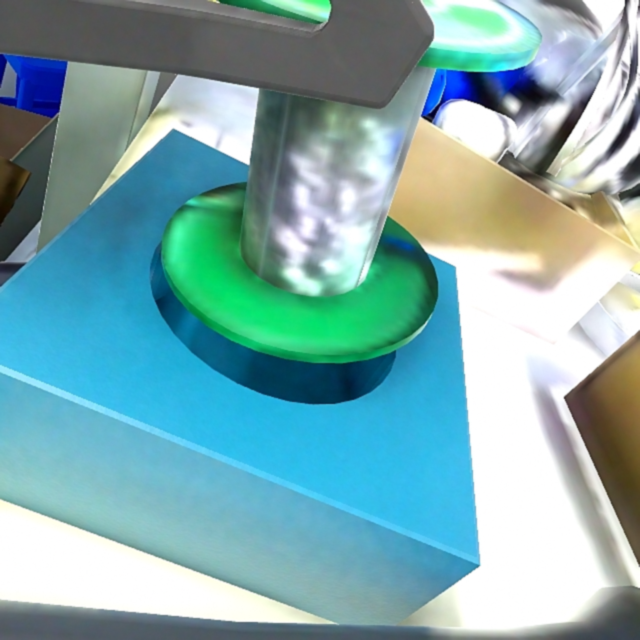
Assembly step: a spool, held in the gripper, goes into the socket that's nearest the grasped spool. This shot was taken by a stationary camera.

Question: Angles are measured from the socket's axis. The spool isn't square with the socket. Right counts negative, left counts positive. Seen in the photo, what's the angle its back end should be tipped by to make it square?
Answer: -12°

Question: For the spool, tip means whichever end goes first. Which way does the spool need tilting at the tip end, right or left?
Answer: Left

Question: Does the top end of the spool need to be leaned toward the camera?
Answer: No

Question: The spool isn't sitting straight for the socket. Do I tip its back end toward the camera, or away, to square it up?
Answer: Away

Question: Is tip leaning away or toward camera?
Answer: away
